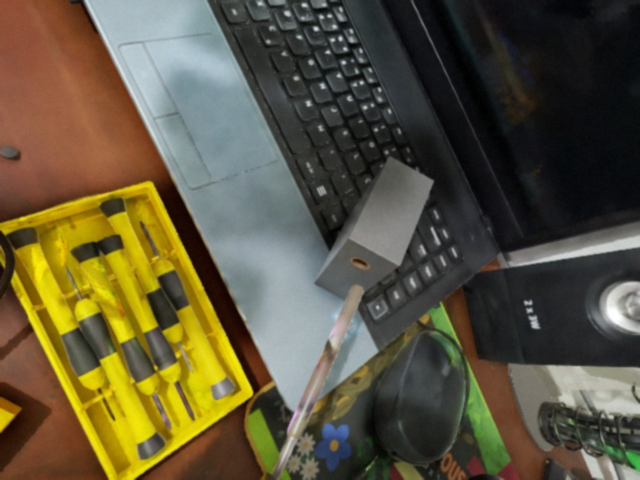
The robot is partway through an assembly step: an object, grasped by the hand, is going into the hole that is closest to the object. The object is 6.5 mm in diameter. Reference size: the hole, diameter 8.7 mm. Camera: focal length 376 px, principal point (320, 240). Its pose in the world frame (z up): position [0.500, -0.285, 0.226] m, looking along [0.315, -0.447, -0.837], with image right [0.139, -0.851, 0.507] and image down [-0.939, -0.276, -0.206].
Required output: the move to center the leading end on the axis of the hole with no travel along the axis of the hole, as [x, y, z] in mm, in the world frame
[1.6, 4.3, -0.6]
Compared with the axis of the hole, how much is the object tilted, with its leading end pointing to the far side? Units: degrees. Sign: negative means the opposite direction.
1
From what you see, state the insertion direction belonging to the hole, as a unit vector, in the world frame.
[0.94, -0.34, 0.00]
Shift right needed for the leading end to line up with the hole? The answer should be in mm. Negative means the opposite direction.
-4.2
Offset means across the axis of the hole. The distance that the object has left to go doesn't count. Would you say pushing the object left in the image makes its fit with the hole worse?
No
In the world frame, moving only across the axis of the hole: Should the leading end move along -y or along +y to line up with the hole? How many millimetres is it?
+y, 4.3 mm
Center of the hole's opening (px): (360, 263)
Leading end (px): (358, 287)
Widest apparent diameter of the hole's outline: 17 px
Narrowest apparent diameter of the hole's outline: 8 px
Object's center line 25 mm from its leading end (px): (338, 332)
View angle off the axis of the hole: 64 degrees
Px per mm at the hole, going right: 2.0
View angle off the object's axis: 66 degrees
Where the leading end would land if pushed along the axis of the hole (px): (367, 268)
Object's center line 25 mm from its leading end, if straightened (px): (338, 332)
